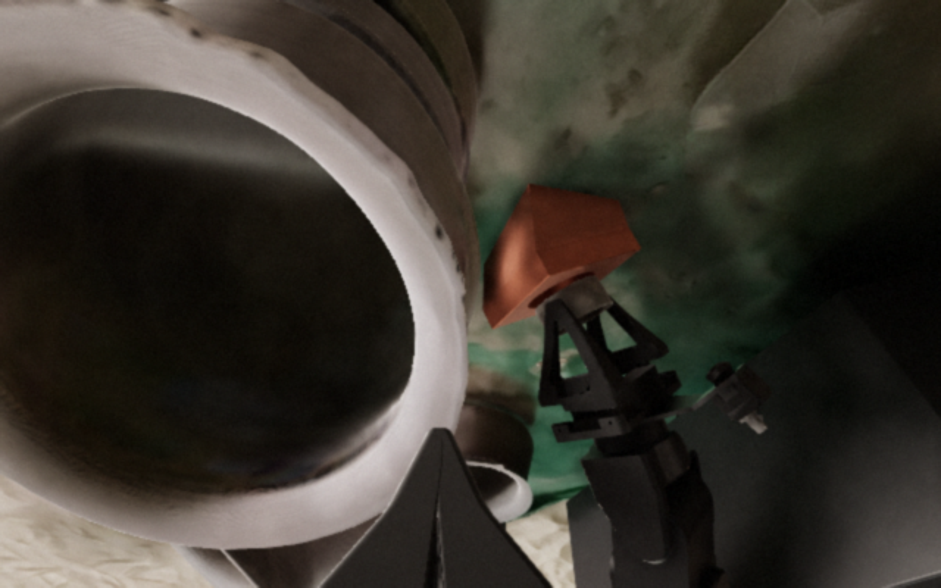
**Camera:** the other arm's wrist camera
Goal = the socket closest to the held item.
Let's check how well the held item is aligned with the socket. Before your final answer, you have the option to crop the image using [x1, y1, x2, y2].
[480, 200, 630, 350]
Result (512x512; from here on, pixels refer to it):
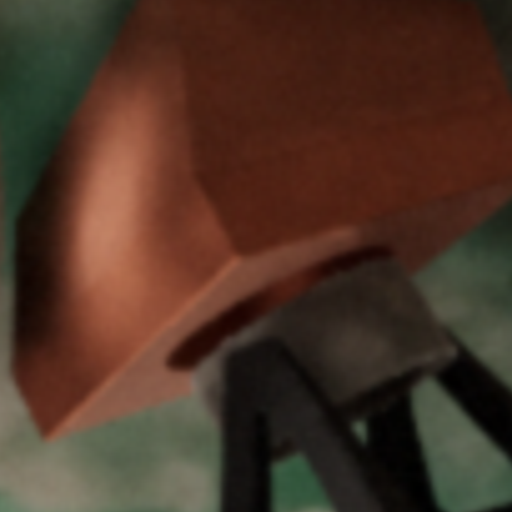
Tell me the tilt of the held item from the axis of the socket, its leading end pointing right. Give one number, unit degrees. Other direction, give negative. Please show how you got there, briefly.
Leading end at x=293, y=321
20 mm back along its center line: x=337, y=392
If it were straight, that would be at x=333, y=394
The difference has a component of 4.5 px right
At about 4.28 px/mm, that's 4.5 / 4.28 = 1.1 mm
Its back end leans asin(1.1 / 20) = 3° that way, so its leading end points left
=> -3
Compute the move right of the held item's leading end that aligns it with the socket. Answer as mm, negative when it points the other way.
-1.8
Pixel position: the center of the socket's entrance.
x=279, y=310
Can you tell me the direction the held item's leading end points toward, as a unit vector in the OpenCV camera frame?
[-0.46, -0.85, 0.26]
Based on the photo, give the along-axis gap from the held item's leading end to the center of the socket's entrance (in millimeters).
5.7 mm
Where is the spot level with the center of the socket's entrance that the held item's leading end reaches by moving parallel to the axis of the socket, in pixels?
x=282, y=300
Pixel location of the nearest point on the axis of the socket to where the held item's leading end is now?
x=290, y=330
